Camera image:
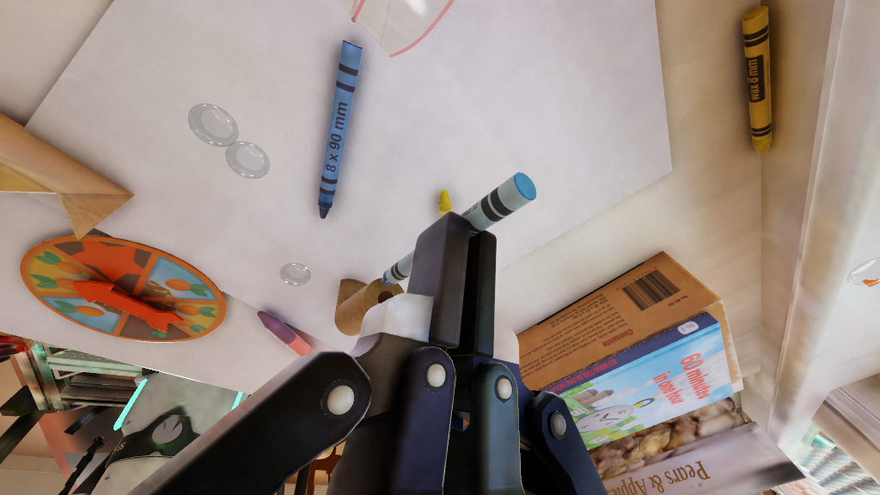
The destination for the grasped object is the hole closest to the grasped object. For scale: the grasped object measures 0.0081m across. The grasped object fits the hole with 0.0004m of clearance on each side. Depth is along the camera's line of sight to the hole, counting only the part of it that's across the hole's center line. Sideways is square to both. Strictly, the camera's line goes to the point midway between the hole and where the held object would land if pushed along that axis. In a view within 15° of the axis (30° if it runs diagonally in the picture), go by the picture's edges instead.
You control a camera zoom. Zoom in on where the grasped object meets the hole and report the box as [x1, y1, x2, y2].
[330, 240, 430, 340]
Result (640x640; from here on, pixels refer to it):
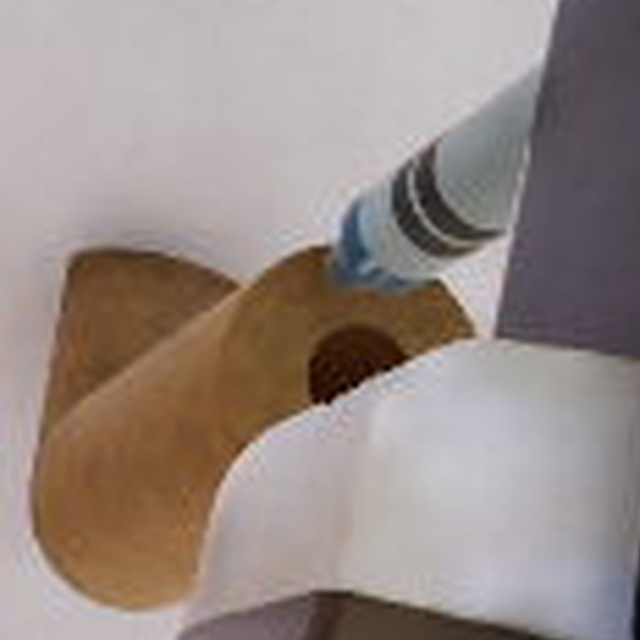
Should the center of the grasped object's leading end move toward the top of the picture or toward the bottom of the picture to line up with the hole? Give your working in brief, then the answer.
Leading end at (341, 272), hole at (361, 379)
Gap along the axis ≈ 2.8 mm
Pushed straight in, it lands at (327, 282)
Its miss has a component of 101.2 px toward the top of the picture
Scale that way ≈ 12.8 px/mm
Offset = 101.2 / 12.8 = 7.9 mm
Answer: Down
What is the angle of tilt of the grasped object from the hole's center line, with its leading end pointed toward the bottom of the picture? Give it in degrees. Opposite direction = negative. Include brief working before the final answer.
Leading end at (341, 272)
20 mm back along its center line: (456, 195)
If it were straight, that would be at (459, 195)
The difference has a component of 1.6 px toward the top of the picture
At about 14.48 px/mm, that's 1.6 / 14.48 = 0.1 mm
Its rear end leans asin(0.1 / 20) = 0° that way
Answer: 0
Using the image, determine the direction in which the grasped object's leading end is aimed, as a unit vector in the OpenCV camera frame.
[-0.55, 0.36, 0.76]
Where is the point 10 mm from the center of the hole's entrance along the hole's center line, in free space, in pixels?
(417, 349)
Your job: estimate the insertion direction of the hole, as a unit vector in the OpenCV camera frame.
[-0.55, 0.36, 0.75]
